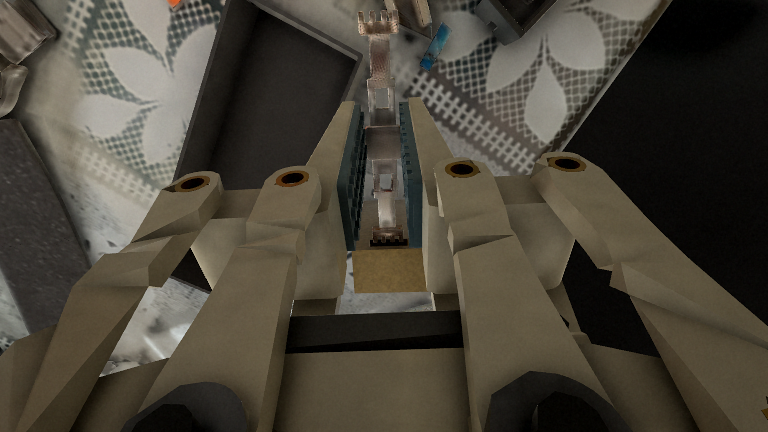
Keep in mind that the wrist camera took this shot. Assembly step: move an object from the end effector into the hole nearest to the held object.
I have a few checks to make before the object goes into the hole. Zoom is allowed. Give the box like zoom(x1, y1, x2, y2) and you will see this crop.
zoom(320, 140, 450, 270)
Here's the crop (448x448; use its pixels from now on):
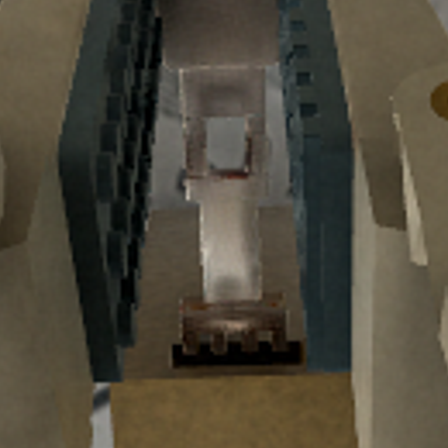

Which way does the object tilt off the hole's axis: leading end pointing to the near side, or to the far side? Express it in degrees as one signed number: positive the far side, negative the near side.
+7.0

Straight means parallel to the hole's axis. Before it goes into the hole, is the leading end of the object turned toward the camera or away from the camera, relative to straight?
away

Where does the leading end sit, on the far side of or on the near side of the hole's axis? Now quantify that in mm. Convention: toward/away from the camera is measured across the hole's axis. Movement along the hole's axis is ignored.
near side, 0.2 mm

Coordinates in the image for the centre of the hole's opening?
(236, 353)

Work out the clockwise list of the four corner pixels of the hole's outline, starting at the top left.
(170, 343), (301, 339), (305, 363), (167, 367)

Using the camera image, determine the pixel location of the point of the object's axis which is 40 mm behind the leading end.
(220, 17)

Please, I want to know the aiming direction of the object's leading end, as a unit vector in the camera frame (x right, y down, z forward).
[0.04, 0.90, 0.43]

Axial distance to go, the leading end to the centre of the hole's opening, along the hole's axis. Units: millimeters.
0.9 mm

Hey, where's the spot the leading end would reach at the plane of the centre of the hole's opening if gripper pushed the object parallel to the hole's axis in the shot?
(235, 354)
